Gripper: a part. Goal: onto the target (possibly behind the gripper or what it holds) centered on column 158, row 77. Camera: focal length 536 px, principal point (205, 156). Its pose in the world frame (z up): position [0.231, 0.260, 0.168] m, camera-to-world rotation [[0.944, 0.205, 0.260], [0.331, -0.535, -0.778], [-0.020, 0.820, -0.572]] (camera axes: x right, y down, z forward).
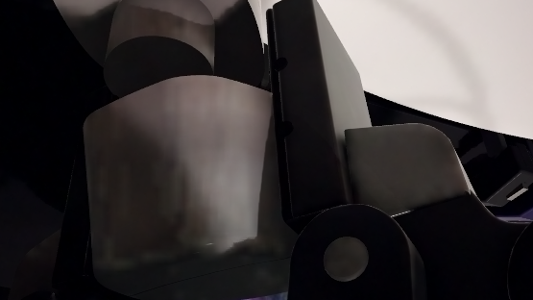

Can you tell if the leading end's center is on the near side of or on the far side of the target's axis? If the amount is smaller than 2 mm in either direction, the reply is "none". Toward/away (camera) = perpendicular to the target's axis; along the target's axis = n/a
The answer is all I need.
far side

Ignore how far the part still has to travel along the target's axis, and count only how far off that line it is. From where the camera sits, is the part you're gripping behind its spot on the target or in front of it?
Behind

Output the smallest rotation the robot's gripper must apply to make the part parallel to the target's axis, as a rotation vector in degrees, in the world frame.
[-9, -13, 0]

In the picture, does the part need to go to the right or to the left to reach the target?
It needs to go to the left.

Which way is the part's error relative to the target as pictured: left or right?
Right

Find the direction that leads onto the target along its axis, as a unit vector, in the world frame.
[0.00, 0.00, -1.00]

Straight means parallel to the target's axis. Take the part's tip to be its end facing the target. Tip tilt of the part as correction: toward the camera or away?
As correction, the tip should be tilted 12° away from the camera.

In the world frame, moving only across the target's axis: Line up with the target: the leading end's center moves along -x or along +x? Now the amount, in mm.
10.3 mm -x

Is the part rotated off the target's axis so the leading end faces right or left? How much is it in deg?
10° left

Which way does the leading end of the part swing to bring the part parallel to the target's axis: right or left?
right

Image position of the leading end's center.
(216, 146)

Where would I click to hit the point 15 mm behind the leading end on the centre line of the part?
(231, 239)

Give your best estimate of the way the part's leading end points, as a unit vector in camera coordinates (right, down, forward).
[-0.14, -0.91, 0.38]

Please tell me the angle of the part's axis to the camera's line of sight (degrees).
67

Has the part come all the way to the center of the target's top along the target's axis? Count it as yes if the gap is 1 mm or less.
no

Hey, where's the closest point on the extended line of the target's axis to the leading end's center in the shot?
(153, 130)

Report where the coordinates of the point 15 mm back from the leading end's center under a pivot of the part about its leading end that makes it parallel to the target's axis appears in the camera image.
(215, 232)

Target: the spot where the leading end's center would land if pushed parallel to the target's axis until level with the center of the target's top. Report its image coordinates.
(217, 93)
